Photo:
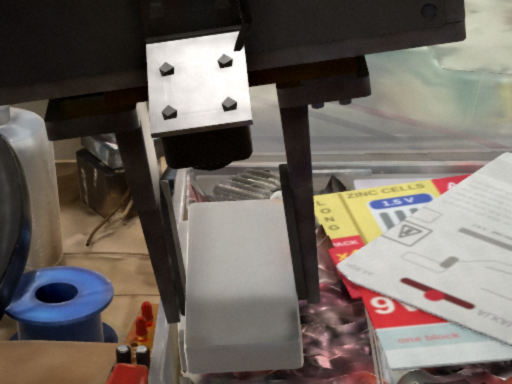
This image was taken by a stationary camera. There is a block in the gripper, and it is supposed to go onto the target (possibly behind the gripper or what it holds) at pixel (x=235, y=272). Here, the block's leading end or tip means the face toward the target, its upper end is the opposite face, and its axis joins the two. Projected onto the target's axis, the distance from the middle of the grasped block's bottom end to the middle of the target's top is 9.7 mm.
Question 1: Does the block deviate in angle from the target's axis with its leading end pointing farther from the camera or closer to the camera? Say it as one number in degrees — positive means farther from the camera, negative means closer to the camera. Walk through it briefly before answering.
If it were straight, the block would be seen about 59° from end-on
It's seen about 56° from end-on
Its upper end leans 59 - 56 = 3° closer to the camera, so its leading end points farther from the camera
Answer: 3
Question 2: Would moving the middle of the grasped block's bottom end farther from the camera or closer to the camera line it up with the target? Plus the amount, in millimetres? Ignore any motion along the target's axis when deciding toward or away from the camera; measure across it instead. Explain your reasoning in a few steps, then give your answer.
Leading end at x=243, y=292, target at x=235, y=272
Gap along the axis ≈ 9.7 mm
Pushed straight on, it lands at x=244, y=317
Its miss has a component of 45.9 px closer to the camera
Scale that way ≈ 1.53 px/mm
Offset = 45.9 / 1.53 = 30.0 mm
Answer: Farther, 30.0 mm
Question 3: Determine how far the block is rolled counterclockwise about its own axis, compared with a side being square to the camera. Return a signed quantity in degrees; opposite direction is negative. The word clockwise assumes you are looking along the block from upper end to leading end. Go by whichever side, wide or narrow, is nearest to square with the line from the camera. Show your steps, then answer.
Across its leading end, its midline runs from x=189, y=294 to x=297, y=290
Square to the camera, that would run from x=189, y=295 to x=297, y=289
So it's rolled about 1° clockwise
Answer: -1
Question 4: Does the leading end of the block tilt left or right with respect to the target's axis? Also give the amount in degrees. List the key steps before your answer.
Leading end at x=243, y=292
10 mm back along its center line: x=242, y=267
If it were straight, that would be at x=242, y=266
The difference has a component of 0.2 px left
At about 3.09 px/mm, that's 0.2 / 3.09 = 0.1 mm
Its upper end leans asin(0.1 / 10) = 1° that way, so its leading end points right
Answer: Right, 1 degree
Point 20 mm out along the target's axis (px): x=233, y=221
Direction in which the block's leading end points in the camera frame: [0.04, 0.86, 0.51]
